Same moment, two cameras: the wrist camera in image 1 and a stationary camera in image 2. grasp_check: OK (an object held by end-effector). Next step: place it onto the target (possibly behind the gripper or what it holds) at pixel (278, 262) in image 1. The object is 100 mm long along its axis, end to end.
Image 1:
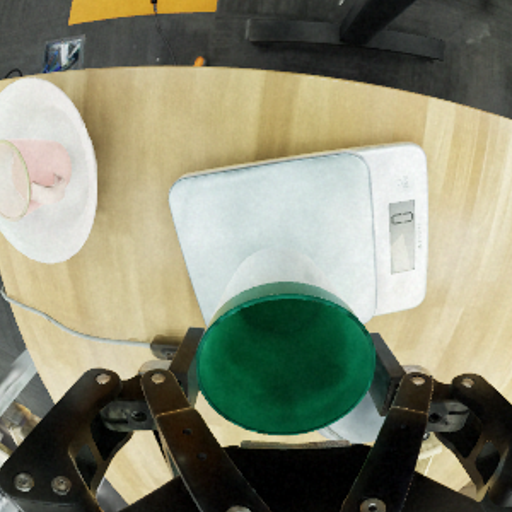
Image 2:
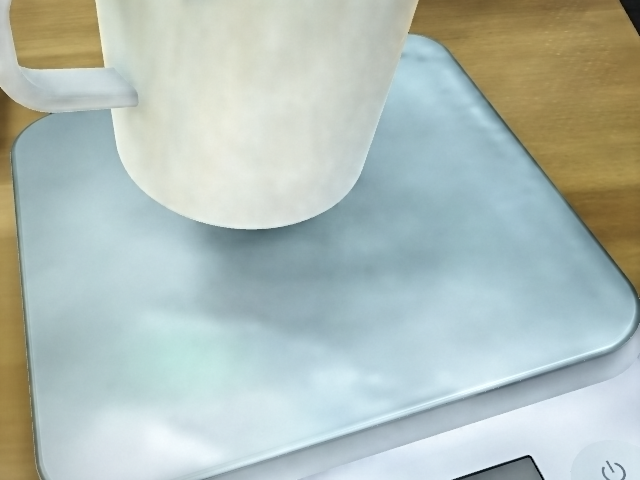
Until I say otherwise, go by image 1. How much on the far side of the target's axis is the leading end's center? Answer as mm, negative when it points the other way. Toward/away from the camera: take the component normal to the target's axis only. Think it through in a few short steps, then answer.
Image 1: leading end at (277,290), target at (278,262)
Image 2: leading end at (242,142), target at (286,209)
Let g be the gap along the axis, d the offset away from image 1's camera, and s the offset to the right in image 1
s ≈ 0.8 mm
In image 1 it looks 20.1 mm out along the axis: 0.46 g + 0.89 d = 20.1
In image 2 it looks 18.8 mm out along the axis: 0.73 g + 0.02 d - 0.68 s = 18.8
Solving: g = 26.3 mm, d = 9.0 mm
=> 9.0
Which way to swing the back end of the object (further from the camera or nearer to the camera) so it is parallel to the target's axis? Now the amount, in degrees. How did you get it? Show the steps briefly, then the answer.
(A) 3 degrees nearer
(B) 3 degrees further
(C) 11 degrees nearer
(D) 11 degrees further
If it were straight, the object would be seen about 32° from end-on
It's seen about 21° from end-on
Its back end leans 32 - 21 = 11° nearer to the camera, so its leading end points further from the camera
=> D
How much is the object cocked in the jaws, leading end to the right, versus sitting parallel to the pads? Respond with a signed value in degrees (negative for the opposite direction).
-1
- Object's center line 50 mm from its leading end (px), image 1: (281,323)
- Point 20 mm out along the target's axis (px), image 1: (277,275)
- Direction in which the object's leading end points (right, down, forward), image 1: [-0.07, -0.08, 0.99]
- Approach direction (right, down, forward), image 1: [0.00, -0.27, 0.96]
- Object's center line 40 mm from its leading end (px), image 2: (254,9)
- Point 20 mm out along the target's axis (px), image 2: (279,155)
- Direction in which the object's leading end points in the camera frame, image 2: [-0.14, 0.66, 0.74]
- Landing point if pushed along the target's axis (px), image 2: (254,214)
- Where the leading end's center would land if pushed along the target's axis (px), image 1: (279,272)
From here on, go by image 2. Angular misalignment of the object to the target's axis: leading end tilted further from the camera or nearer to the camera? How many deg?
Further, 4 degrees
